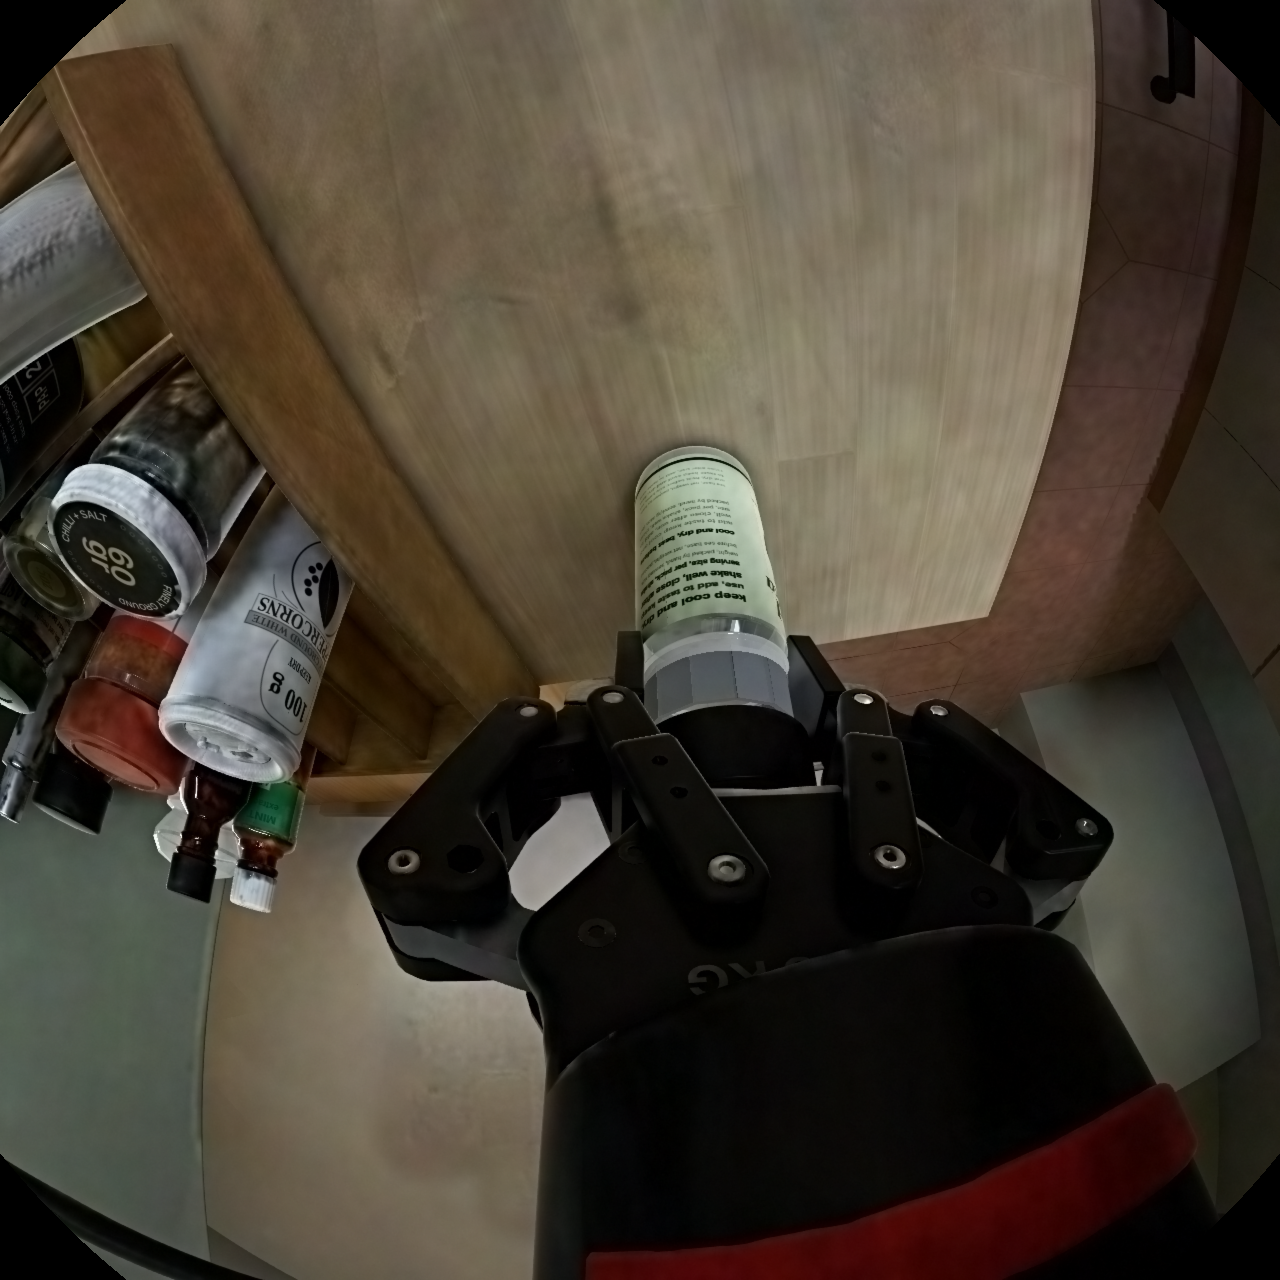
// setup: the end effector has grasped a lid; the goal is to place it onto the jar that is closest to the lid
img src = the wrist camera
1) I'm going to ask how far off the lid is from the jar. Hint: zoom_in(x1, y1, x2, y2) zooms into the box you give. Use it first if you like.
zoom_in(610, 630, 860, 880)
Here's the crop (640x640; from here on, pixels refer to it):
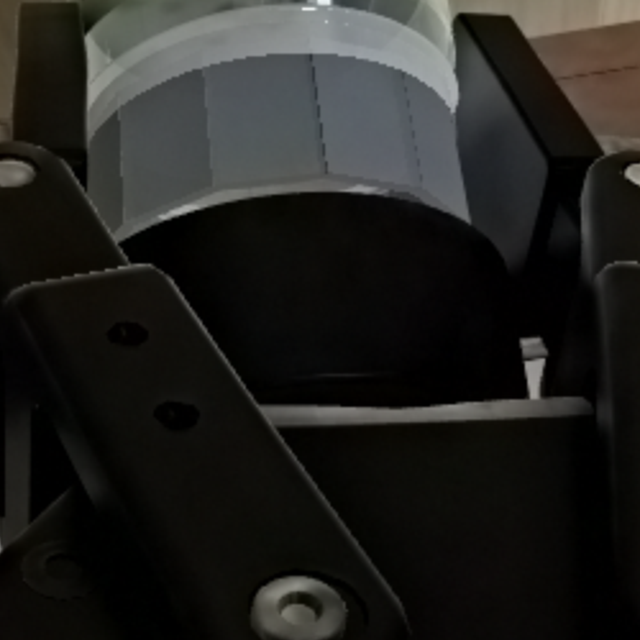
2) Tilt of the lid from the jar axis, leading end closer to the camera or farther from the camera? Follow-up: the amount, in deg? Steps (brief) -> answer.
If it were straight, the lid would be seen about 66° from end-on
It's seen about 62° from end-on
Its tail end leans 66 - 62 = 4° closer to the camera, so its leading end points farther from the camera
Answer: farther, 4°
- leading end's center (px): [284, 316]
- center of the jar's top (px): [282, 270]
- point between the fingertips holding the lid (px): [259, 77]
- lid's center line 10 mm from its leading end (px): [292, 400]
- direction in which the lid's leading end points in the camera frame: [-0.01, -0.76, 0.65]
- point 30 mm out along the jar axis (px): [307, 532]
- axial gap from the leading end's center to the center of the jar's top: 6.4 mm
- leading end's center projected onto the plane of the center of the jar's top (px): [278, 262]
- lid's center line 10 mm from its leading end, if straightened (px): [292, 402]
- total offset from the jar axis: 2.0 mm
